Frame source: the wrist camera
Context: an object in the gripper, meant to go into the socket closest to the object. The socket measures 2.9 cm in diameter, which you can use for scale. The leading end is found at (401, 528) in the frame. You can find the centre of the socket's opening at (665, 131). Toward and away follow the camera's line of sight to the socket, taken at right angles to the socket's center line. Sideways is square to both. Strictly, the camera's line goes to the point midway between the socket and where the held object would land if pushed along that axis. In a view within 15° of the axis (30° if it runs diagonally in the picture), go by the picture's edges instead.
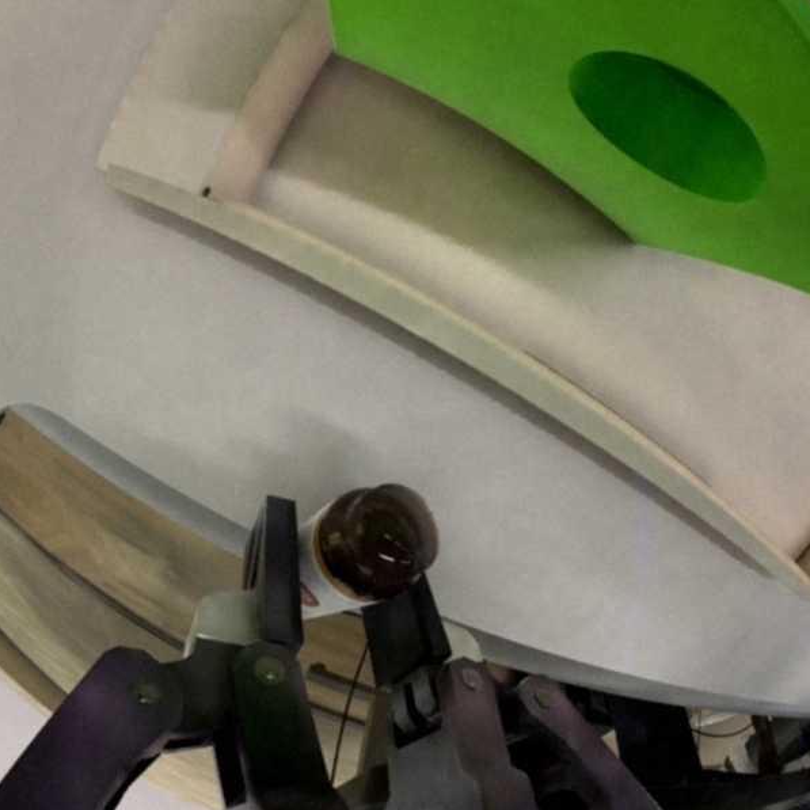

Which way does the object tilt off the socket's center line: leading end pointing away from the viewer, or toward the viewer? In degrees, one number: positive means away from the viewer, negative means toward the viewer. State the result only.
-21
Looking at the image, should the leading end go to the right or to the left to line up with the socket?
right
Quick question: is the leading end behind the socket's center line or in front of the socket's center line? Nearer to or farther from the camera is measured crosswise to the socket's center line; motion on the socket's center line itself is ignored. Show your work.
Leading end at (401, 528), socket at (665, 131)
Gap along the axis ≈ 76.3 mm
Pushed straight in, it lands at (641, 153)
Its miss has a component of 31.7 px away from the viewer
Scale that way ≈ 2.98 px/mm
Offset = 31.7 / 2.98 = 10.6 mm
Final answer: behind
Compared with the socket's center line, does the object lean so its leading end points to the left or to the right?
right
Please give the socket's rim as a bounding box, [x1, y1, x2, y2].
[568, 51, 766, 202]
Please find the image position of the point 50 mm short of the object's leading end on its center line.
(306, 576)
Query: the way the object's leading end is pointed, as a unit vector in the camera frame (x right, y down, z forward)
[0.51, -0.46, -0.73]
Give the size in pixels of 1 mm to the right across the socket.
7.8
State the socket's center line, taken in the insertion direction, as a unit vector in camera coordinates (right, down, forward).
[0.47, -0.78, -0.41]
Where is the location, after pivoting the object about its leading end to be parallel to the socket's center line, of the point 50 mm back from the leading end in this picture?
(307, 653)
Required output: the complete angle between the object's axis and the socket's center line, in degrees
27°
